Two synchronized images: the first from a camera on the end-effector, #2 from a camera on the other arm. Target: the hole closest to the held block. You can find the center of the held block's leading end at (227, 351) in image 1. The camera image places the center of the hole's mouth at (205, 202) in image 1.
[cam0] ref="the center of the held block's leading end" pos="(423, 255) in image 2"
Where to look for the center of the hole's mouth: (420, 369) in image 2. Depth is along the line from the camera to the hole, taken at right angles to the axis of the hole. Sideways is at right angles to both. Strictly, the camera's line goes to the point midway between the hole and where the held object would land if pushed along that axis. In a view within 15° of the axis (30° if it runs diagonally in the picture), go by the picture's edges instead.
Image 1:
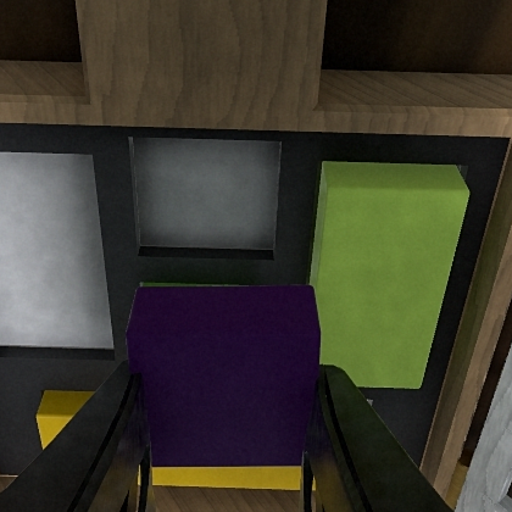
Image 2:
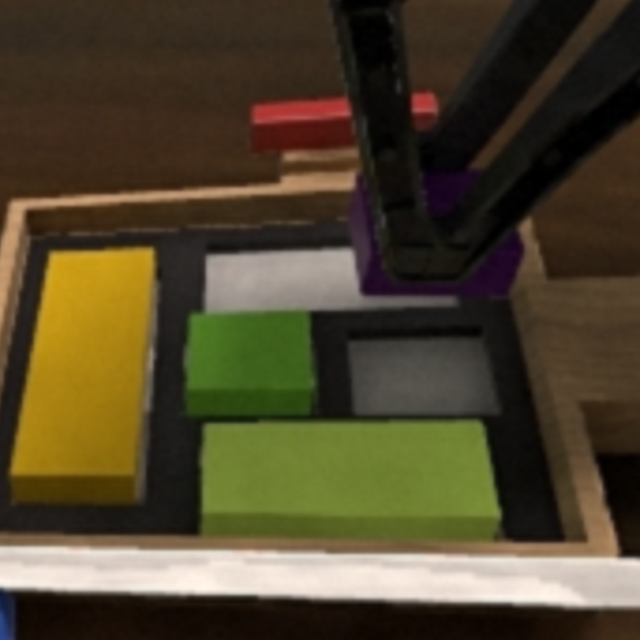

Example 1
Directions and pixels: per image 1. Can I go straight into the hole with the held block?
No. Tilt the held block's back end 5 degrees to the far side, pivoting on its leading end. Turn it 2 degrees clockwise, as seen from its back end. Shift the held block 6 mm left and 4 mm to the near side. Then push it straight in.
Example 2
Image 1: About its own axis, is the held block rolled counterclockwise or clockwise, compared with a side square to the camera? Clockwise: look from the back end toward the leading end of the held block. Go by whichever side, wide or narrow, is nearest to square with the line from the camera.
counterclockwise
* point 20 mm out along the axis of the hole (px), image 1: (198, 266)
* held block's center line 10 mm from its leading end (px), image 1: (225, 399)
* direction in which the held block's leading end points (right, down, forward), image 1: [0.00, -0.44, 0.90]
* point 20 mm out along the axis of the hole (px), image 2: (434, 297)
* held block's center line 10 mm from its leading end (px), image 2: (436, 212)
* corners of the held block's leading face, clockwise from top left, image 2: (346, 215), (484, 215), (509, 298), (359, 298)
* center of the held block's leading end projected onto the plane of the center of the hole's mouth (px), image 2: (399, 386)
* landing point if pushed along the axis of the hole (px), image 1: (233, 221)
